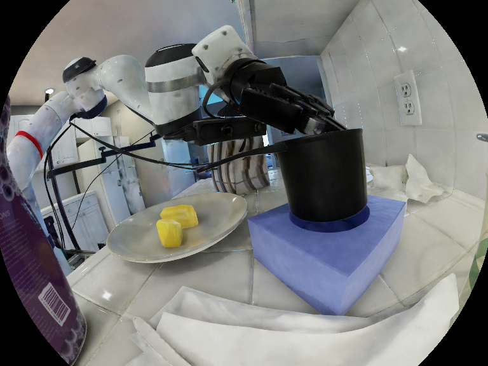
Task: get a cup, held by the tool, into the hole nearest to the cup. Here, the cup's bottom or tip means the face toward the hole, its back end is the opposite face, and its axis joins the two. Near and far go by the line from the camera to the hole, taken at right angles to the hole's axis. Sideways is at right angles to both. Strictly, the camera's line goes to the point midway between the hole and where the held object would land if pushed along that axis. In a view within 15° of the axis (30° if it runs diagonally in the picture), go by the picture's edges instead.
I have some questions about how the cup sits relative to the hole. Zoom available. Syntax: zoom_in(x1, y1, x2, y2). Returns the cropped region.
zoom_in(270, 120, 420, 270)
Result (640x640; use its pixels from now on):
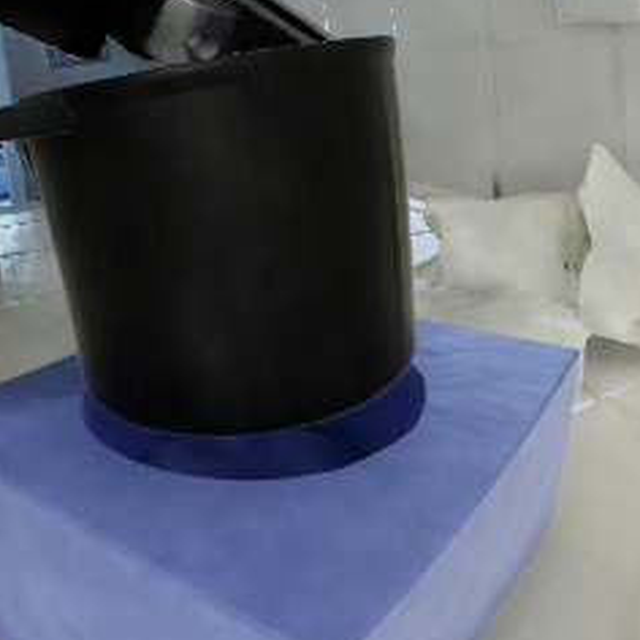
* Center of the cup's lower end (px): [252, 373]
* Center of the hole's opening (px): [255, 388]
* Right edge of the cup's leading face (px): [408, 354]
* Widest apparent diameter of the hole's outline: 345 px
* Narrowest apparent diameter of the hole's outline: 153 px
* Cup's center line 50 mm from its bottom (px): [218, 128]
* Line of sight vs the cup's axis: 70°
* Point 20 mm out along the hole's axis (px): [253, 295]
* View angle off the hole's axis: 66°
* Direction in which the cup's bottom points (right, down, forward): [0.21, 0.97, 0.12]
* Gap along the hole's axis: 3 mm
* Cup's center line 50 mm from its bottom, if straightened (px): [237, 127]

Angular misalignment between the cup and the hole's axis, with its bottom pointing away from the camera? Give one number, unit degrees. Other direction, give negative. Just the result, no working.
-3

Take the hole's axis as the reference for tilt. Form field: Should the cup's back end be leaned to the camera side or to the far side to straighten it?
The back end should be leaned 3° to the camera side.

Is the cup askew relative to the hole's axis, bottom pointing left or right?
Right

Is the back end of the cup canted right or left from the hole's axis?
Left
